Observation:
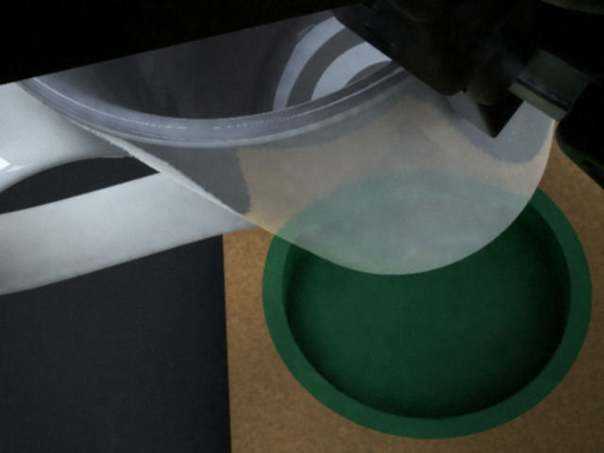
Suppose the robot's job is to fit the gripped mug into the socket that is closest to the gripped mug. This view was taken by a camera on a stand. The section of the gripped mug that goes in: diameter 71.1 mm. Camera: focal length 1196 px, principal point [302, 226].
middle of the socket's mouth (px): [425, 283]
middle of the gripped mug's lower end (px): [397, 125]
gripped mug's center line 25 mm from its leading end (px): [377, 89]
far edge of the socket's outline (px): [428, 162]
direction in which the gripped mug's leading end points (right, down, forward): [0.24, 0.22, 0.95]
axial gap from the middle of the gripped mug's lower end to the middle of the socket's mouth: 45 mm
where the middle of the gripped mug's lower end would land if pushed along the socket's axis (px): [396, 224]

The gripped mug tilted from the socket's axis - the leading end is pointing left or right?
right

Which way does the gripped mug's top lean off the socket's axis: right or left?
left

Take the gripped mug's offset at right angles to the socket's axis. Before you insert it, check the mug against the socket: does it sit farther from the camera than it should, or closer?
Farther

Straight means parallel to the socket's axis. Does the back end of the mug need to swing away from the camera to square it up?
Yes

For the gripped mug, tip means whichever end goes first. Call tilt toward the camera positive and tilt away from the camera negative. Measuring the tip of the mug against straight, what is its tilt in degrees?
-17.3°

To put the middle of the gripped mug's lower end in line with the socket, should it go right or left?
right

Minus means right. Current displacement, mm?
8 mm
